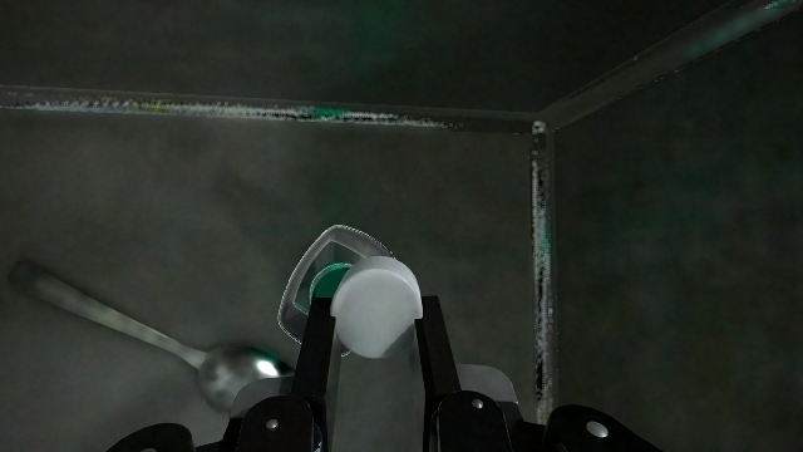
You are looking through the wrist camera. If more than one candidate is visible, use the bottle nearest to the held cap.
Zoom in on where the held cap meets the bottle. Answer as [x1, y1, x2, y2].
[300, 160, 530, 390]
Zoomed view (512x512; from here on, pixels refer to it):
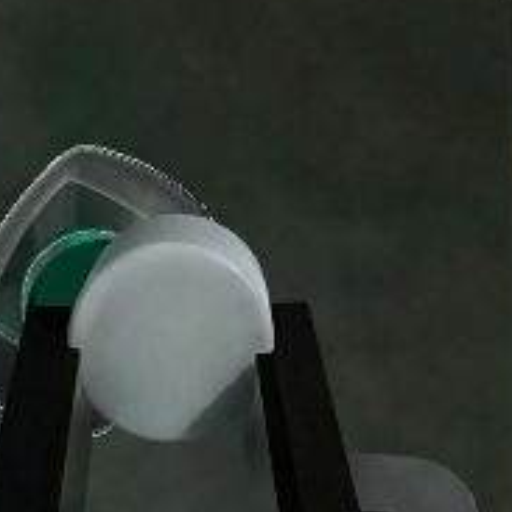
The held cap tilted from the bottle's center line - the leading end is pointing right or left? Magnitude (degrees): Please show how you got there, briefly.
Leading end at [177, 302]
10 mm back along its center line: [173, 324]
If it were straight, that would be at [190, 313]
The difference has a component of 16.5 px left
At about 8.31 px/mm, that's 16.5 / 8.31 = 2.0 mm
Its back end leans asin(2.0 / 10) = 12° that way, so its leading end points right
Answer: Right, 12°
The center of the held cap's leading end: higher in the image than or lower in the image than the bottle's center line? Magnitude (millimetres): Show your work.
Leading end at [177, 302], bottle at [103, 315]
Gap along the axis ≈ 5.1 mm
Pushed straight on, it lands at [171, 297]
Its miss has a component of 16.0 px up in the image
Scale that way ≈ 7.53 px/mm
Offset = 16.0 / 7.53 = 2.1 mm
Answer: Higher, 2.1 mm
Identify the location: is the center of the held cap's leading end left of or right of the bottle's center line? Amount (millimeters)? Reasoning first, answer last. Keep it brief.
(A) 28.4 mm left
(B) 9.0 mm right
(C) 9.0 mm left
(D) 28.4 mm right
Leading end at [177, 302], bottle at [103, 315]
Gap along the axis ≈ 5.1 mm
Pushed straight on, it lands at [171, 297]
Its miss has a component of 67.7 px right
Scale that way ≈ 7.52 px/mm
Offset = 67.7 / 7.52 = 9.0 mm
Answer: B
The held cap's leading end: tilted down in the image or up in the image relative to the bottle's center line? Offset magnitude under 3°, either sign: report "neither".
Up
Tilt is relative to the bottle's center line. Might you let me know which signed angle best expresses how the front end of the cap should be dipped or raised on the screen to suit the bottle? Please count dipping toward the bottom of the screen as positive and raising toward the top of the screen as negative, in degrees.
+8°
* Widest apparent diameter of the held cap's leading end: 182 px
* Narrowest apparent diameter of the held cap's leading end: 175 px
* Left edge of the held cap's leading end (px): [86, 300]
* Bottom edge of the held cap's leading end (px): [177, 390]
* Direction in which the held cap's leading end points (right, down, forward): [-0.01, -0.11, 0.99]
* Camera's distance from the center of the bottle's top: 13.6 cm
